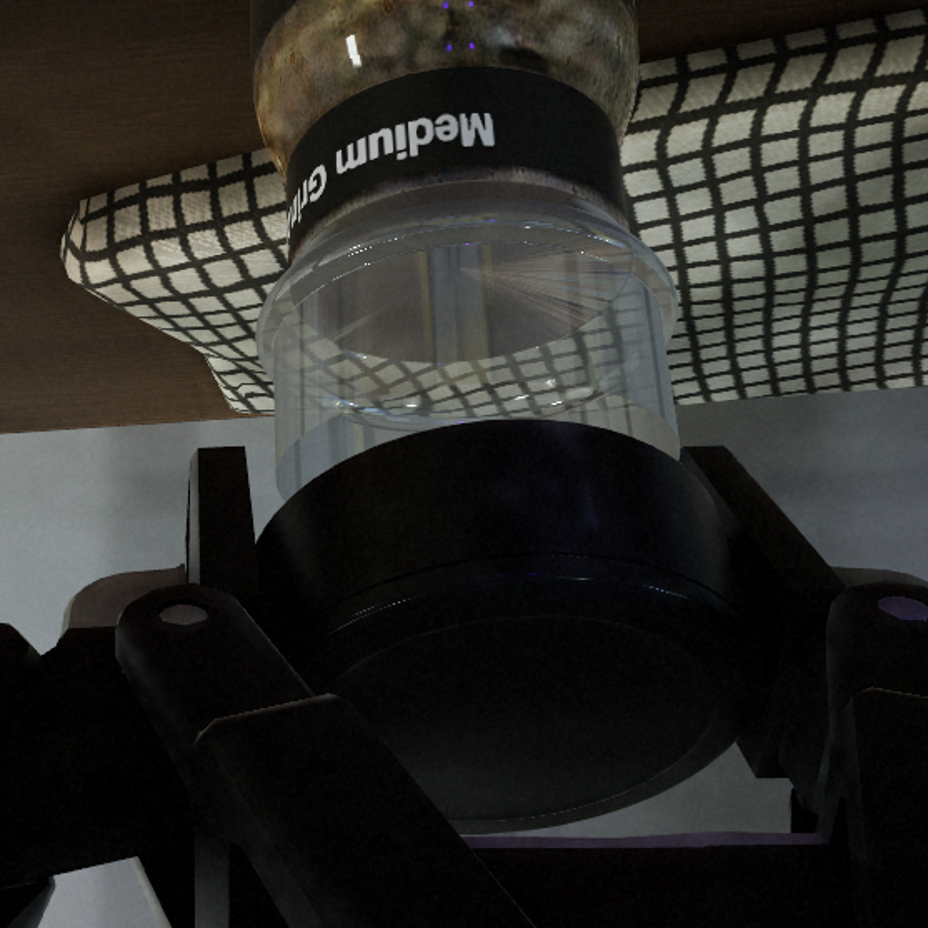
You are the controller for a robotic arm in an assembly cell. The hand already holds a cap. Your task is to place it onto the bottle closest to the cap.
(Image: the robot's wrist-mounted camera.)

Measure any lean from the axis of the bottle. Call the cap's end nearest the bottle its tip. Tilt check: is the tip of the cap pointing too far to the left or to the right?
left
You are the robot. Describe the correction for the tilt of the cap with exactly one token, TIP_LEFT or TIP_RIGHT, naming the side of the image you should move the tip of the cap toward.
TIP_RIGHT
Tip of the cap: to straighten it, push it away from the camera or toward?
Toward
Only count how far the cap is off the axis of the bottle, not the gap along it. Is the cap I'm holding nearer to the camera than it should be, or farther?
It's nearer than it should be.
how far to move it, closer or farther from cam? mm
farther, 6.8 mm
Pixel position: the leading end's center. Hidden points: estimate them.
[480, 574]
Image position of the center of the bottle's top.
[464, 348]
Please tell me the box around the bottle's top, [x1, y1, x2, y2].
[254, 230, 678, 437]
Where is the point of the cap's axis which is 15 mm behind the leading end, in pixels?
[499, 691]
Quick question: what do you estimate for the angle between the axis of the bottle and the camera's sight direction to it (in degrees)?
61 deg
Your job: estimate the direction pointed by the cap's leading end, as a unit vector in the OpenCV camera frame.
[-0.03, -0.77, 0.64]
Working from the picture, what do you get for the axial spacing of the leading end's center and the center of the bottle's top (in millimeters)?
32.3 mm
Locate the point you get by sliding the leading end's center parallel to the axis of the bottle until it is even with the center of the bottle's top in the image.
[460, 321]
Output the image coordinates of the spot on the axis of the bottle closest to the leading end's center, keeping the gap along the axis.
[483, 594]
